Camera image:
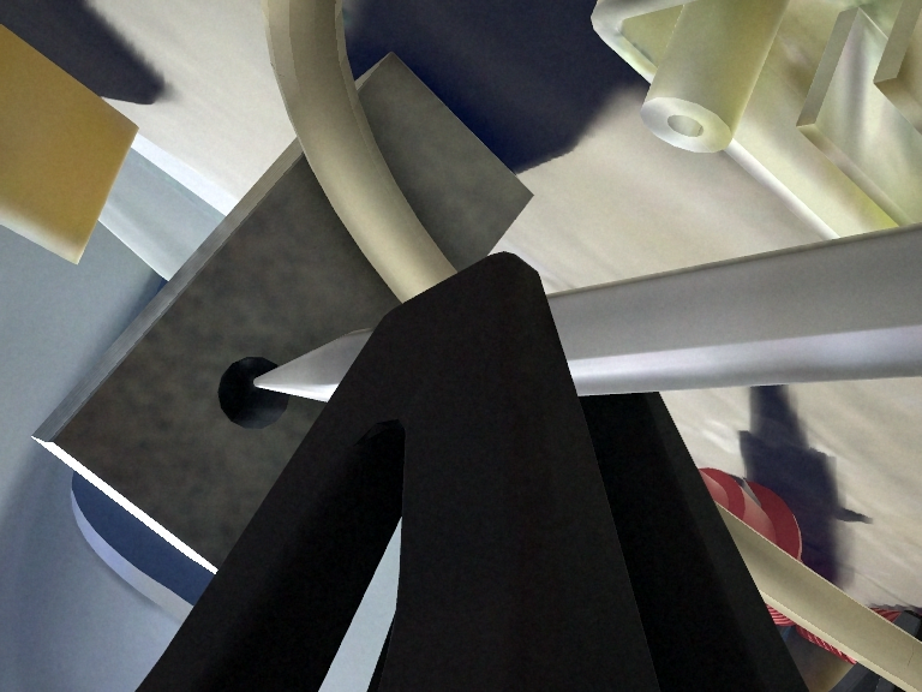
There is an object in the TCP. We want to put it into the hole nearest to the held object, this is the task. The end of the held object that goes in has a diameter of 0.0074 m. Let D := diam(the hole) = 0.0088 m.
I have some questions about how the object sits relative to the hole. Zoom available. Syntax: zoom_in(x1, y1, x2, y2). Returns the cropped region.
zoom_in(120, 280, 390, 550)
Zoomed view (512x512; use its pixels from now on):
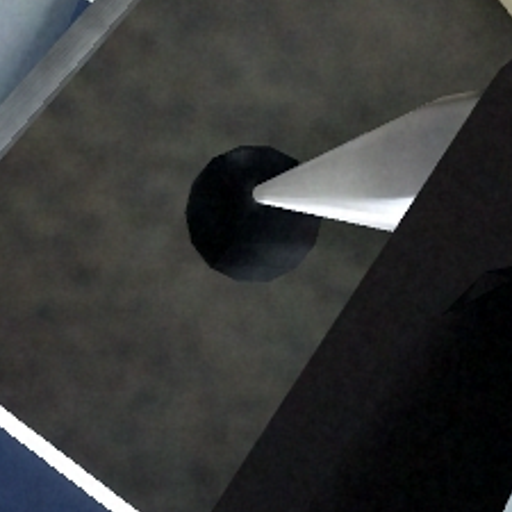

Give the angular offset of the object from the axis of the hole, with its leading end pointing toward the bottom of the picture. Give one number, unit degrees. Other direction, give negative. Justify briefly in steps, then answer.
Leading end at [261, 193]
10 mm back along its center line: [352, 182]
If it were straight, that would be at [308, 189]
The difference has a component of 8.1 px toward the top of the picture
At about 19.0 px/mm, that's 8.1 / 19.0 = 0.4 mm
Its back end leans asin(0.4 / 10) = 2° that way, so its leading end points toward the bottom of the picture
Answer: +2

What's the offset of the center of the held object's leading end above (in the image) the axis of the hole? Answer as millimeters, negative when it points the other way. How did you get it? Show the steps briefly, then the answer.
Leading end at [261, 193], hole at [254, 213]
Gap along the axis ≈ 13.3 mm
Pushed straight in, it lands at [208, 198]
Its miss has a component of 15.4 px toward the top of the picture
Scale that way ≈ 15.92 px/mm
Offset = 15.4 / 15.92 = 1.0 mm
Answer: +1.0

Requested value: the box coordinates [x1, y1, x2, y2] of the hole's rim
[186, 145, 321, 281]

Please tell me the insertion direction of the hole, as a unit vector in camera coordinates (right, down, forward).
[-0.42, 0.05, 0.91]

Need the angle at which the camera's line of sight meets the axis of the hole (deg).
14 degrees

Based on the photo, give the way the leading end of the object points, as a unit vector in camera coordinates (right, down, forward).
[-0.63, 0.09, 0.77]

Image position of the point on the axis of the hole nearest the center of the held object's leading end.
[312, 211]
